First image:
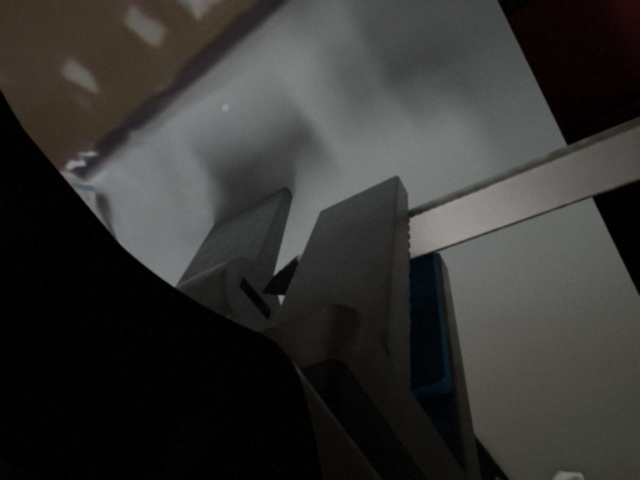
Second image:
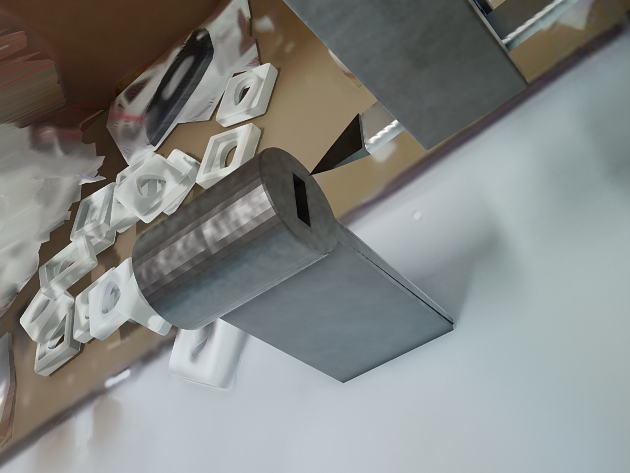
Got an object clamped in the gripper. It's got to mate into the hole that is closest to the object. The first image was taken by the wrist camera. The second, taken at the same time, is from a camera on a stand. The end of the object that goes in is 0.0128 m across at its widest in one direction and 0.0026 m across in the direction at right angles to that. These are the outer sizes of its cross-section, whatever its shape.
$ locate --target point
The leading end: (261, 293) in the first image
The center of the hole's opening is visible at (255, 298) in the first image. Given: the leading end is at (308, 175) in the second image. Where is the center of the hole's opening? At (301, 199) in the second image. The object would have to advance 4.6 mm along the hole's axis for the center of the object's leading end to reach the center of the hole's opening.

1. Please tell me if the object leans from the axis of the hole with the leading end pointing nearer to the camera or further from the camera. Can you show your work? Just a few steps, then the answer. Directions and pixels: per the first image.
If it were straight, the object would be seen about 60° from end-on
It's seen about 56° from end-on
Its tail end leans 60 - 56 = 4° nearer to the camera, so its leading end points further from the camera
Answer: further
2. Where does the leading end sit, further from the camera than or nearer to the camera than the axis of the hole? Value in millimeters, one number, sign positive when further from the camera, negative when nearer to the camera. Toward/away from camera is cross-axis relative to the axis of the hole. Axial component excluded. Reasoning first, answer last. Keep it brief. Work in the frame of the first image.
The first image: leading end at (261, 293), hole at (255, 298)
The second image: leading end at (308, 175), hole at (301, 199)
Let g be the gap along the axis, d the offset away from the first image's camera, and s the offset downward in the first image
s ≈ -0.8 mm
In the first image it looks 2.1 mm out along the axis: 0.86 g + 0.51 d = 2.1
In the second image it looks -3.6 mm across the axis (down is positive): 0.98 d + 0.18 s = -3.6
Solving: g = 4.5 mm, d = -3.5 mm
Answer: -3.5
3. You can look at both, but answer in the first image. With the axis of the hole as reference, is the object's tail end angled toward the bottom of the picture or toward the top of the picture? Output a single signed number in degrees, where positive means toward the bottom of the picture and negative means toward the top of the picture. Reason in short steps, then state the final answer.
Leading end at (261, 293)
50 mm back along its center line: (417, 233)
If it were straight, that would be at (416, 223)
The difference has a component of 9.7 px toward the bottom of the picture
At about 3.95 px/mm, that's 9.7 / 3.95 = 2.5 mm
Its tail end leans asin(2.5 / 50) = 3° that way, so its leading end points toward the top of the picture
Answer: 3
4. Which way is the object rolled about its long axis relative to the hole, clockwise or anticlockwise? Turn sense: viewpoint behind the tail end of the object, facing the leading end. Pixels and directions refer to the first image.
clockwise
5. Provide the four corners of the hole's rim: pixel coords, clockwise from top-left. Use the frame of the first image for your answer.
(242, 276), (270, 309), (268, 320), (239, 286)
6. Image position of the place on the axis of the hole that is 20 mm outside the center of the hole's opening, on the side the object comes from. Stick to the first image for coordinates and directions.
(310, 274)
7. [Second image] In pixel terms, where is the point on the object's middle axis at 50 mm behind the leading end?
(491, 36)
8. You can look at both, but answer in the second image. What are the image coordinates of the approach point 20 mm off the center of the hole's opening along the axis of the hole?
(371, 154)
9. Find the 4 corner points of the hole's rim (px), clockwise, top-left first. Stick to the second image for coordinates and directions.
(292, 171), (304, 182), (310, 227), (297, 217)
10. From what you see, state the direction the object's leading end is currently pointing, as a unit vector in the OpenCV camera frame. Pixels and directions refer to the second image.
[-0.72, 0.51, 0.47]
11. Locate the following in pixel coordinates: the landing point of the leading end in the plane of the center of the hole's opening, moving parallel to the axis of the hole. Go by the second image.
(293, 185)
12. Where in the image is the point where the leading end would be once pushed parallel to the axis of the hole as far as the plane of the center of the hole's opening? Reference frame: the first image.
(248, 298)
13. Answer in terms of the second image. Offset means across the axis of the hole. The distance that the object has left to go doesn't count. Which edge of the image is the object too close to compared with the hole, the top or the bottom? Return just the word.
top
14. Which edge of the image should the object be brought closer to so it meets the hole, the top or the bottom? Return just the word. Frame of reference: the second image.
bottom
